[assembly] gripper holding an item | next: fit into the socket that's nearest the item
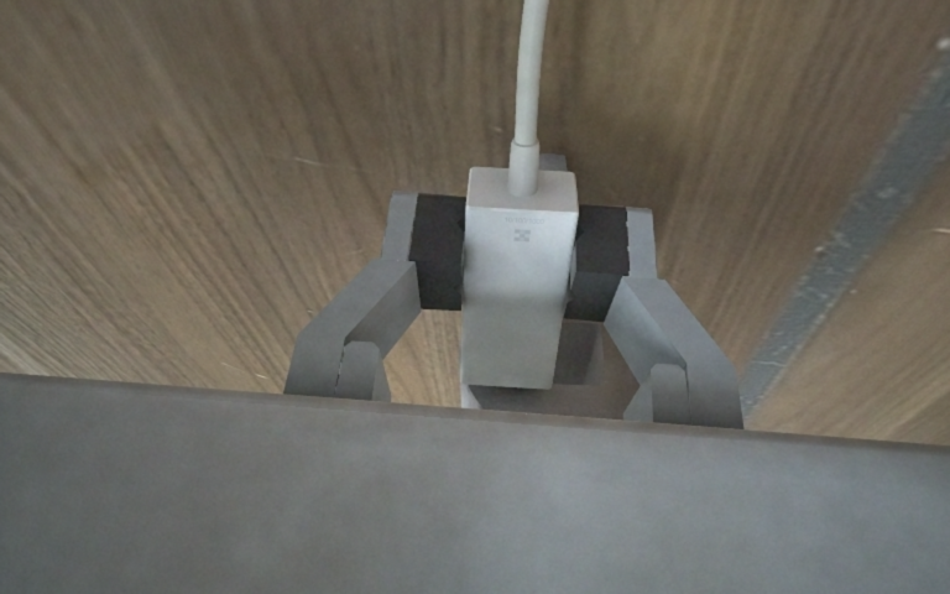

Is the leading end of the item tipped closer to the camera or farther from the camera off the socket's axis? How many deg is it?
Closer, 13 degrees

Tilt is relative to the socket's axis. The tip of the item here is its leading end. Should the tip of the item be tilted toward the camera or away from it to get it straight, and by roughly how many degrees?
Away from the camera, 13°

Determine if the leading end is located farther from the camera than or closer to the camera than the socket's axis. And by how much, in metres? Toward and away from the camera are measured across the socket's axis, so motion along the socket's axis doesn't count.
Closer, 0.0065 m

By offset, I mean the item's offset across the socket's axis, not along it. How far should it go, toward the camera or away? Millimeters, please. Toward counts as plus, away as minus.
-6.5 mm

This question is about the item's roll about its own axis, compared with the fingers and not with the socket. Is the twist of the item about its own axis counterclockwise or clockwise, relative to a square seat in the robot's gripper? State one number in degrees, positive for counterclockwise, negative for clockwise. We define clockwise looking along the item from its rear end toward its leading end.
1

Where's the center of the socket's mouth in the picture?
[556, 352]

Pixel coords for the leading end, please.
[506, 362]

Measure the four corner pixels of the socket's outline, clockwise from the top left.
[510, 320], [600, 323], [605, 385], [510, 382]

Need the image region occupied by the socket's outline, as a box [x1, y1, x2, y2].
[510, 320, 605, 385]

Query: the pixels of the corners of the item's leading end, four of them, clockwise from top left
[464, 336], [549, 340], [551, 391], [459, 386]

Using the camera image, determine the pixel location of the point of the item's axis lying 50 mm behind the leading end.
[520, 183]

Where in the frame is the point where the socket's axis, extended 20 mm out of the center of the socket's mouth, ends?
[566, 307]

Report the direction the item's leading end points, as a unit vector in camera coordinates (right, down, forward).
[-0.02, 0.73, 0.69]

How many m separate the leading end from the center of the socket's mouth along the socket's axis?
0.0028 m

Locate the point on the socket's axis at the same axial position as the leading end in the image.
[558, 346]

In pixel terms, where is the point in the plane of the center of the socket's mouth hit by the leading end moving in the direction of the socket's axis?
[505, 368]

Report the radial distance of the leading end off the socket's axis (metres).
0.0133 m
